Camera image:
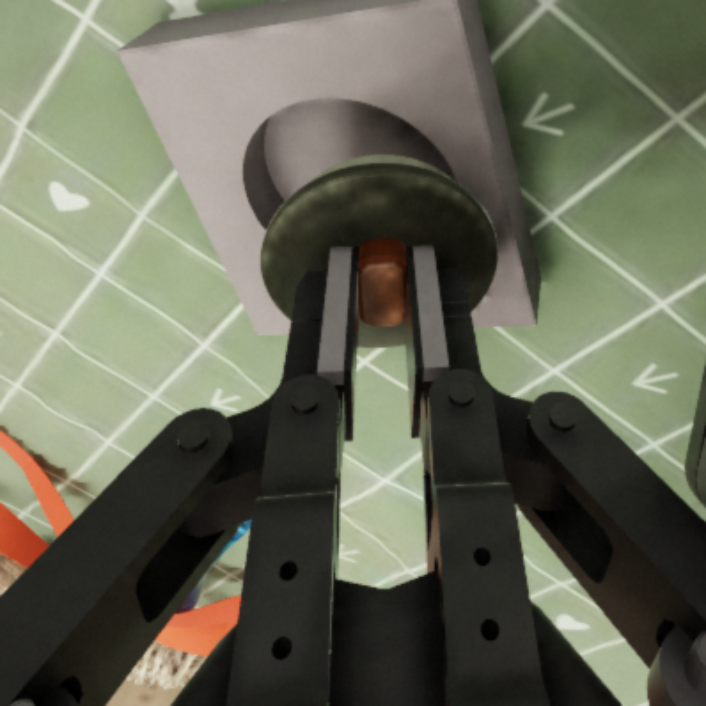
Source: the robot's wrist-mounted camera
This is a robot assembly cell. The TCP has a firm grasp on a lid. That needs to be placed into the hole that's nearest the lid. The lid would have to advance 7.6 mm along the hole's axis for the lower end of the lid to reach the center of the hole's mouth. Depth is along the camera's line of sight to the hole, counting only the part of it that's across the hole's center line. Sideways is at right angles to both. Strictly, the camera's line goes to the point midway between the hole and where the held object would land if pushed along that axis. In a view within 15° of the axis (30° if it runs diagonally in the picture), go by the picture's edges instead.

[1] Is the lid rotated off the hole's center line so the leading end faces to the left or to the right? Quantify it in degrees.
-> 14.8 degrees left
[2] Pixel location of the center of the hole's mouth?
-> (350, 197)
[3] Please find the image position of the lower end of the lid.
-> (381, 230)
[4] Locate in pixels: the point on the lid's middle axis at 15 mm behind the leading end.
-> (381, 269)
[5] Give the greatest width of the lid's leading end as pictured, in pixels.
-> 185
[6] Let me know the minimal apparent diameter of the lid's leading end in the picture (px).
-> 143
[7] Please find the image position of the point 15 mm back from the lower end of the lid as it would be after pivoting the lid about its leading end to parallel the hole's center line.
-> (365, 269)
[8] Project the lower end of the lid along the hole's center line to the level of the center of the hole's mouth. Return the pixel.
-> (389, 212)
